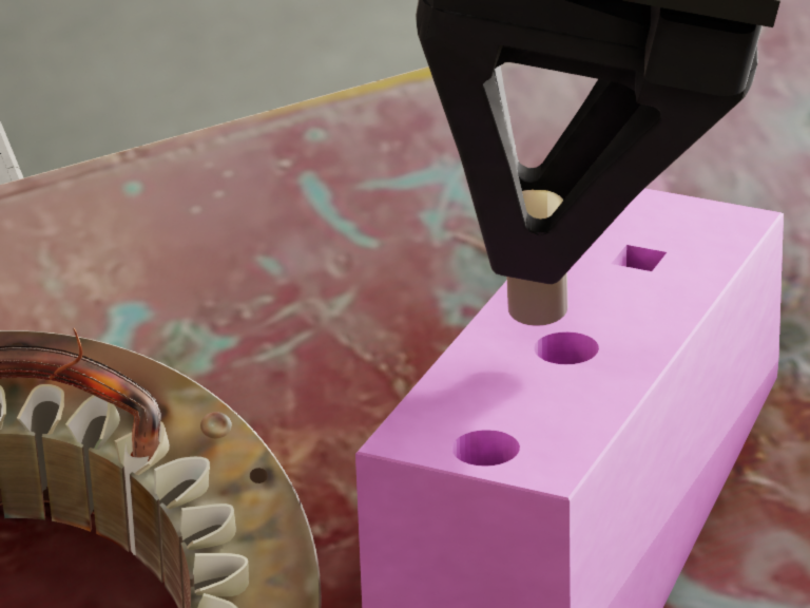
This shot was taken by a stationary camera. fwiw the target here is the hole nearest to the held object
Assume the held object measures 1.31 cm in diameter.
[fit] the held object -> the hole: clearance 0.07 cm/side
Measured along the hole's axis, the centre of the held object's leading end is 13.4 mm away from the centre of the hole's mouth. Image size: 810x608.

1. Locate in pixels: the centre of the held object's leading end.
(537, 308)
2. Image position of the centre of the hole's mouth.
(566, 348)
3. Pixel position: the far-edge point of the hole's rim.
(566, 331)
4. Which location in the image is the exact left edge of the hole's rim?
(533, 348)
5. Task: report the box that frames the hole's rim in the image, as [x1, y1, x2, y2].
[533, 331, 598, 364]
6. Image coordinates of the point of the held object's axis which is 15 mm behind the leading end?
(536, 252)
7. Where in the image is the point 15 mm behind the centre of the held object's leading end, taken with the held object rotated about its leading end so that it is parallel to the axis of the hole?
(537, 248)
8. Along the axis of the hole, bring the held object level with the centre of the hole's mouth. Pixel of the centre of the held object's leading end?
(538, 361)
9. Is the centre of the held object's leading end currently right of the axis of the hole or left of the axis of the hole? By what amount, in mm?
6 mm left
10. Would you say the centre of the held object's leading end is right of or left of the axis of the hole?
Left
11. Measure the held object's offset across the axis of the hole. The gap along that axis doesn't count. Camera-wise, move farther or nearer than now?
Farther
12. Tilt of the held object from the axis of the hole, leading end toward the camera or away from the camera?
Away
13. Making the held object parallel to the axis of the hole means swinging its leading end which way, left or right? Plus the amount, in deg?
1° left
